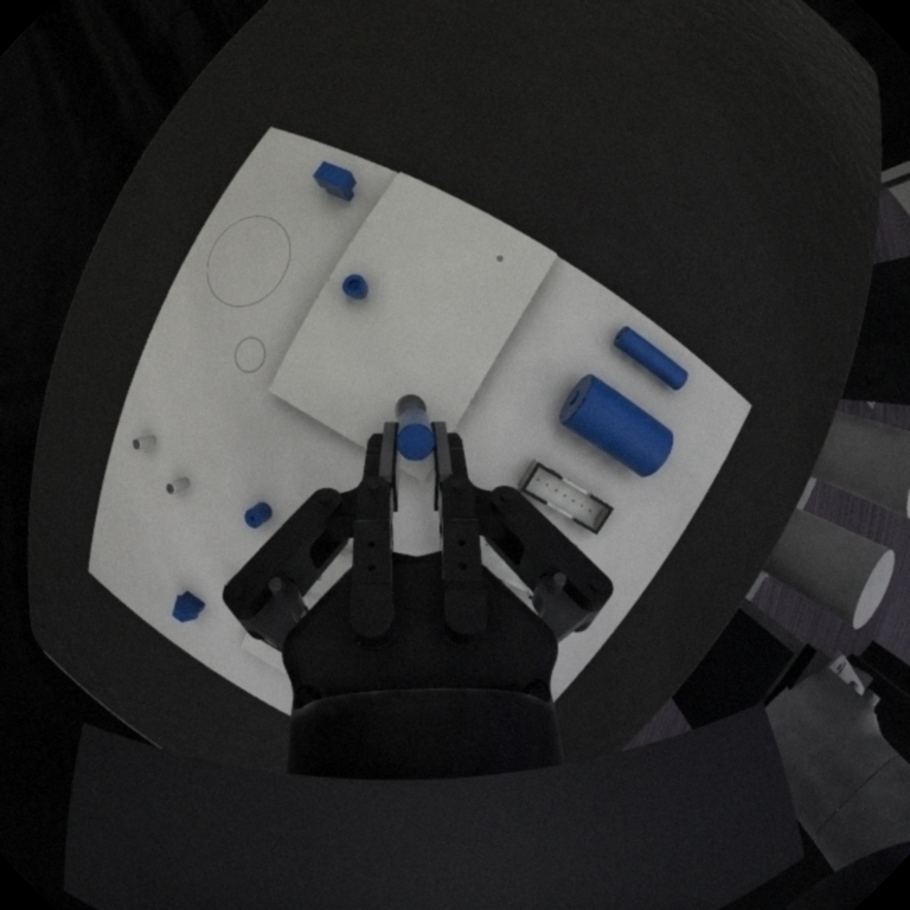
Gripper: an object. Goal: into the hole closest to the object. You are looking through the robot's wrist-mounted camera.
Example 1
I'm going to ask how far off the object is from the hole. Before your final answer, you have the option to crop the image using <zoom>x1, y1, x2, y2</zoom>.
<zoom>350, 350, 470, 470</zoom>
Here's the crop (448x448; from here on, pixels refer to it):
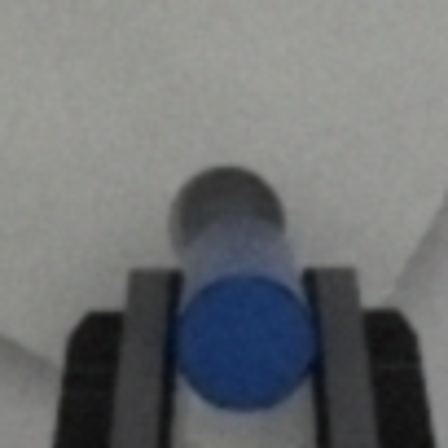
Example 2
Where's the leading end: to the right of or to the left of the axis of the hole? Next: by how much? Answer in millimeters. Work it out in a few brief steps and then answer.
Leading end at (240, 270), hole at (225, 225)
Gap along the axis ≈ 4.4 mm
Pushed straight in, it lands at (243, 267)
Its miss has a component of 16.9 px to the right
Scale that way ≈ 6.84 px/mm
Offset = 16.9 / 6.84 = 2.5 mm
Answer: right, 2.5 mm
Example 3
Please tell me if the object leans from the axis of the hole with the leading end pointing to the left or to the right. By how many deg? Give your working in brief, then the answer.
Leading end at (240, 270)
30 mm back along its center line: (243, 312)
If it were straight, that would be at (217, 288)
The difference has a component of 24.8 px to the right
At about 8.05 px/mm, that's 24.8 / 8.05 = 3.1 mm
Its tail end leans asin(3.1 / 30) = 6° that way, so its leading end points to the left
Answer: left, 6 deg
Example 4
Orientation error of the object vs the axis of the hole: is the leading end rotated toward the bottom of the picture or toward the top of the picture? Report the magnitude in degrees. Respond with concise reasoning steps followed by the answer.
Leading end at (240, 270)
30 mm back along its center line: (243, 312)
If it were straight, that would be at (217, 288)
The difference has a component of 23.5 px toward the bottom of the picture
At about 8.06 px/mm, that's 23.5 / 8.06 = 2.9 mm
Its tail end leans asin(2.9 / 30) = 6° that way, so its leading end points toward the top of the picture
Answer: up, 6 deg
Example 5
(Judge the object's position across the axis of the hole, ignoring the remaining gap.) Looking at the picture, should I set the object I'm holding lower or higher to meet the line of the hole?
higher
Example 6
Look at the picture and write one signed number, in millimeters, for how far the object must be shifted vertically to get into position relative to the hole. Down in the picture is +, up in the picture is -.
-6.2 mm
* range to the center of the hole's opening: 22.5 cm
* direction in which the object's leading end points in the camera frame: [-0.11, -0.25, 0.96]
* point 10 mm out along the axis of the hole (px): (218, 228)
